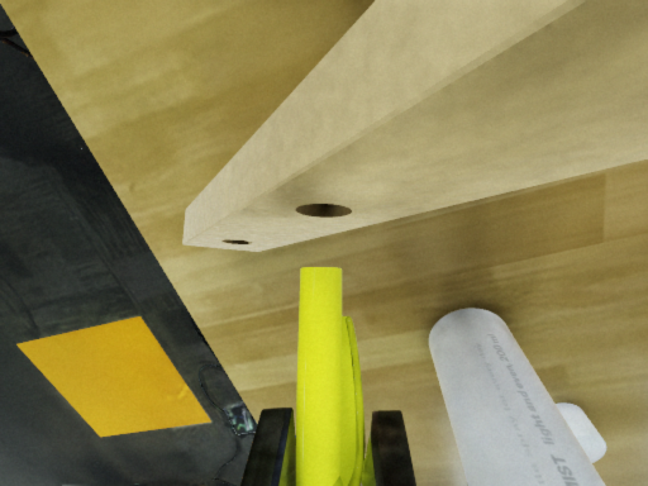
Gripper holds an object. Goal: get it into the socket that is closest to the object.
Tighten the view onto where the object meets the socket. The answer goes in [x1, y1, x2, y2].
[170, 160, 460, 450]
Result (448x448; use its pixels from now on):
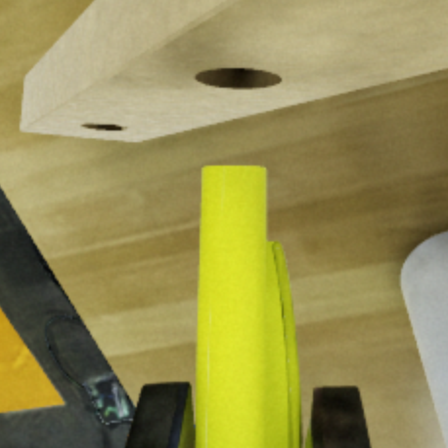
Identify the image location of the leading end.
[234, 166]
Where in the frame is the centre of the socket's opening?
[238, 79]
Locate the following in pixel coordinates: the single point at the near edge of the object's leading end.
[234, 165]
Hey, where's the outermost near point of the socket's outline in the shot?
[238, 68]
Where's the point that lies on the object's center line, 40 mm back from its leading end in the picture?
[232, 422]
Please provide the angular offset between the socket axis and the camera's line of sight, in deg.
76°
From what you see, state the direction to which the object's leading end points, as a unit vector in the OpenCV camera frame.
[0.00, -0.99, 0.13]
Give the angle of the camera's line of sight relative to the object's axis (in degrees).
87°
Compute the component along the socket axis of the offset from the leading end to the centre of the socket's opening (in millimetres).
14 mm
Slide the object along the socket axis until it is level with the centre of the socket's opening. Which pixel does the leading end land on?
[236, 86]
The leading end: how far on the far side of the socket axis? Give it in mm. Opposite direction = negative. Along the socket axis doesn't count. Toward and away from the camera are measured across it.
5
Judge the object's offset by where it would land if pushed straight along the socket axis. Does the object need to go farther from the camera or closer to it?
Closer to the camera, by 5 mm.
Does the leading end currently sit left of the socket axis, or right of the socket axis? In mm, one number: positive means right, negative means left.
0
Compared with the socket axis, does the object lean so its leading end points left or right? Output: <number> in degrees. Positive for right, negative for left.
-1
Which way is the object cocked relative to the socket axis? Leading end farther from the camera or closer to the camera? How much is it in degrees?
Closer, 1°
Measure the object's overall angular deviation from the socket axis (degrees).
2°
